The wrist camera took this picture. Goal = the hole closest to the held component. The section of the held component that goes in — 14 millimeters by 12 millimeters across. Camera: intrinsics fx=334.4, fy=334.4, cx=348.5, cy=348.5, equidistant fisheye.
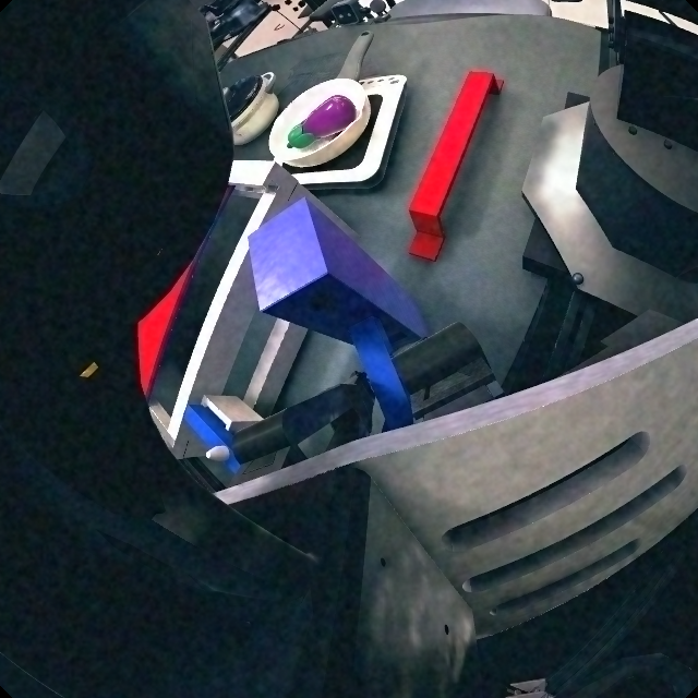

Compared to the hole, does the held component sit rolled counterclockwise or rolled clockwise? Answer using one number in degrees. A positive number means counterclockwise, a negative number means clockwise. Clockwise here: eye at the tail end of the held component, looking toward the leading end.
-3

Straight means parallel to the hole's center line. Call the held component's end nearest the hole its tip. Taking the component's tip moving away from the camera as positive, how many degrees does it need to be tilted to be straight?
9°

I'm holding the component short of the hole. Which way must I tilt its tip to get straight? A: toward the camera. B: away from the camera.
B

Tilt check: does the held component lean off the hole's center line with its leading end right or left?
left

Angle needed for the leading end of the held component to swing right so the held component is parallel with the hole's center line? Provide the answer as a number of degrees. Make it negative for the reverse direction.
+5

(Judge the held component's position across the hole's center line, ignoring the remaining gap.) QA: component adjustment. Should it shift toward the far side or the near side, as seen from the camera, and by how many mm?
Far side, 10.4 mm

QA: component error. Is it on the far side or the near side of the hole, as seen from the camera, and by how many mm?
Near side, 10.4 mm

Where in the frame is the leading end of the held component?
(363, 323)

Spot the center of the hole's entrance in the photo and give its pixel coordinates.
(364, 324)

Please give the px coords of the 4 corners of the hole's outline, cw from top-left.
(344, 328), (373, 314), (384, 321), (357, 334)

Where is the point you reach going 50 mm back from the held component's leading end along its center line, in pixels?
(403, 417)

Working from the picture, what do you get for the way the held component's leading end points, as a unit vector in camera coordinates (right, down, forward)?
[-0.38, -0.91, 0.16]

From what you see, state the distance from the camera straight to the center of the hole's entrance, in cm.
17.7 cm

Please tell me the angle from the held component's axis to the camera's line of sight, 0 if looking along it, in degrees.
78°

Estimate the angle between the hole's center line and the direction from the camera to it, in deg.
69°

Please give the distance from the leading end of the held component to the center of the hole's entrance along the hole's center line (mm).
3.0 mm

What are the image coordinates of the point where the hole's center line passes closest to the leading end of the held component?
(366, 329)

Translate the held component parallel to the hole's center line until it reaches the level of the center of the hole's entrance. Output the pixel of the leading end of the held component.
(362, 317)

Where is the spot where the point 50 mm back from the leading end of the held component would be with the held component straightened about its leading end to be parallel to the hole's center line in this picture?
(394, 420)
